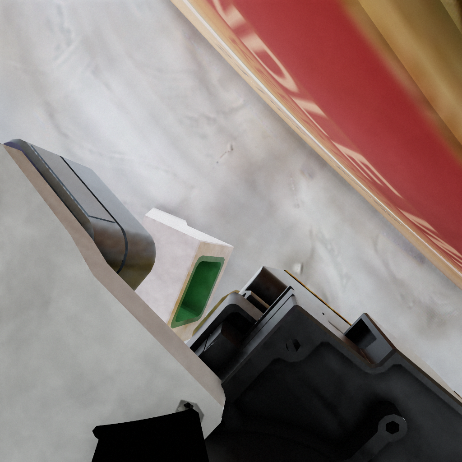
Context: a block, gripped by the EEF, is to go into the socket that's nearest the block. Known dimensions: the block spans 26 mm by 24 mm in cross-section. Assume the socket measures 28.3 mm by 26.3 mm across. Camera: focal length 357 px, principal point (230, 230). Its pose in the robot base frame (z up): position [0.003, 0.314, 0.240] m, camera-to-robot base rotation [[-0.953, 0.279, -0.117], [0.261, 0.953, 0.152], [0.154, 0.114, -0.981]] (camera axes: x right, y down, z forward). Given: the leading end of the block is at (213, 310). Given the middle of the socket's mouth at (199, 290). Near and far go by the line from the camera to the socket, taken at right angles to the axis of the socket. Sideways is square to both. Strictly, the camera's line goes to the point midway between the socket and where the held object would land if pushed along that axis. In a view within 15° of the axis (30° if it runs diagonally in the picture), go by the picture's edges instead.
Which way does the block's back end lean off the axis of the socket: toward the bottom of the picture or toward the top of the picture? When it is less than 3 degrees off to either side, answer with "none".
down

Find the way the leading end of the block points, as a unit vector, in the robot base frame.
[0.49, -0.79, -0.37]

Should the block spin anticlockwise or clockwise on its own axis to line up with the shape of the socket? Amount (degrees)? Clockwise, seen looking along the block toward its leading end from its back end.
0 degrees

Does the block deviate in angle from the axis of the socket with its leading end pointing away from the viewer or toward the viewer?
toward

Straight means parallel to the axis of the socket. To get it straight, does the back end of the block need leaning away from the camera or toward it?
Toward the camera

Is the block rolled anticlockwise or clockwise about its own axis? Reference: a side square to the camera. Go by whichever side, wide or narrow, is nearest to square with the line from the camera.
anticlockwise

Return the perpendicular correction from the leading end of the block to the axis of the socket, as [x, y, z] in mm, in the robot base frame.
[-1.2, -8.0, 6.4]

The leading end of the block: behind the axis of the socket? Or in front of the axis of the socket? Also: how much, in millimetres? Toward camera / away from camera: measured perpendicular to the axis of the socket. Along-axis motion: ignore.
9.2 mm behind

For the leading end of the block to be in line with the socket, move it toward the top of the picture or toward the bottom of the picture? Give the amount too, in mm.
4.8 mm up

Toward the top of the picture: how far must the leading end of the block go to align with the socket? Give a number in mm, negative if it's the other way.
4.8
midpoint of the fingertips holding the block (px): (250, 341)
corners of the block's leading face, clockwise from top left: (224, 294), (236, 287), (204, 323), (188, 335)
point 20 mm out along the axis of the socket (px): (238, 310)
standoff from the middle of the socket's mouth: 7.0 mm
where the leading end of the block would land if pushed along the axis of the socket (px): (201, 303)
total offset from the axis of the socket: 10.4 mm
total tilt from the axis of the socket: 21 degrees
